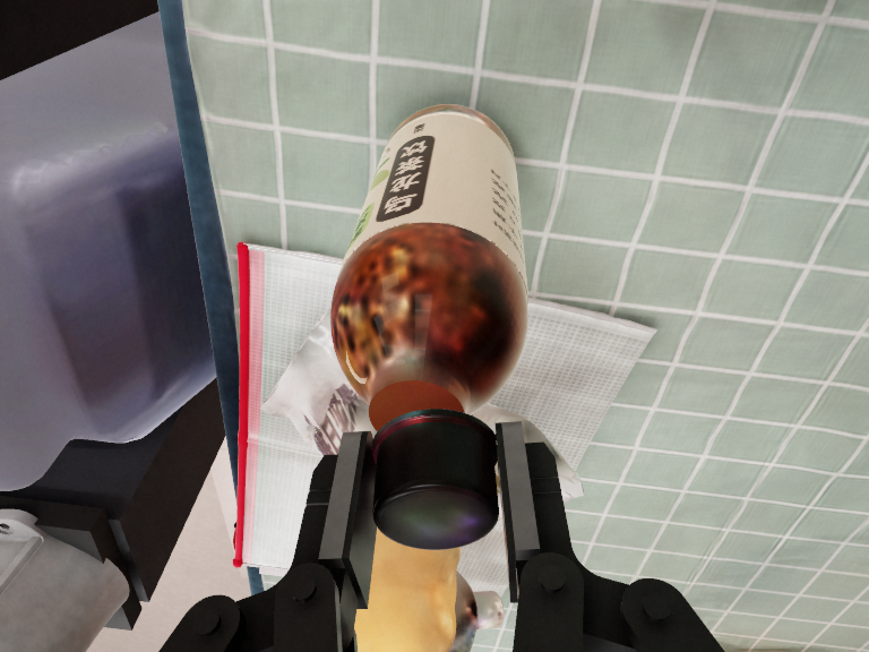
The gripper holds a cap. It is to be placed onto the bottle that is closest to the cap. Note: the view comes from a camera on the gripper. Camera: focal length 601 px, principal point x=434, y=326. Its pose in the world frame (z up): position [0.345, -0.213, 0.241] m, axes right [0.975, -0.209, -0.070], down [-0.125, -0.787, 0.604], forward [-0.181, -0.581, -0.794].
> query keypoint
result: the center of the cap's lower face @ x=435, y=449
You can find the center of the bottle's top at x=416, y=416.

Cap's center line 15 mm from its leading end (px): x=435, y=499
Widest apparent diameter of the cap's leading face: 127 px
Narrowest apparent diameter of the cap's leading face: 77 px
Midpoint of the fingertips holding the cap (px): x=435, y=467
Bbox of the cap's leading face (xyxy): [371, 408, 498, 485]
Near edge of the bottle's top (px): x=419, y=380
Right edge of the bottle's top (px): x=465, y=421
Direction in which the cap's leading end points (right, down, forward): [-0.01, -0.67, 0.74]
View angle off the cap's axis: 54°
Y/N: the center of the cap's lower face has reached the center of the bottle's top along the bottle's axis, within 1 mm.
No
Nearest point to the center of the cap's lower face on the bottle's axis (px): x=413, y=437
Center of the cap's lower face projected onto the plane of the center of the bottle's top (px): x=437, y=428
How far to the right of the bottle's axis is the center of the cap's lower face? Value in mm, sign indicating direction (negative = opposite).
5.9
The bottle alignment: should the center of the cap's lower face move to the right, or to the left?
Left
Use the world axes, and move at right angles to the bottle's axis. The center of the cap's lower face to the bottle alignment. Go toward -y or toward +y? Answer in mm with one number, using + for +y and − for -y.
5.1
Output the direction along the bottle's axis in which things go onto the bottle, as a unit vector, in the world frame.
[0.00, 0.00, -1.00]
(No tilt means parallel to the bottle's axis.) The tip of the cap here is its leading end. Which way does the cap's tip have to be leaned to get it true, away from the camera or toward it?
Away
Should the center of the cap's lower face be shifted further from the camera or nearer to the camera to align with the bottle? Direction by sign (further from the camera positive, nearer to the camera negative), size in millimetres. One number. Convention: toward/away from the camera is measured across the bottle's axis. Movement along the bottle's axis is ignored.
-3.6
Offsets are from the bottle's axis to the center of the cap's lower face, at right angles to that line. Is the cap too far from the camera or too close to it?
Too far from the camera, by 3.6 mm.
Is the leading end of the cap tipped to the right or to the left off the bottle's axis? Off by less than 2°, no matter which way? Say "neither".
Left
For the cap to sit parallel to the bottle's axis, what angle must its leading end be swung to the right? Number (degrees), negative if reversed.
5
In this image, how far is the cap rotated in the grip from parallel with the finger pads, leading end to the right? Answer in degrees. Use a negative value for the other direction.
-1
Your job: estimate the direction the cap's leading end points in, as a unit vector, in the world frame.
[-0.06, 0.10, -0.99]
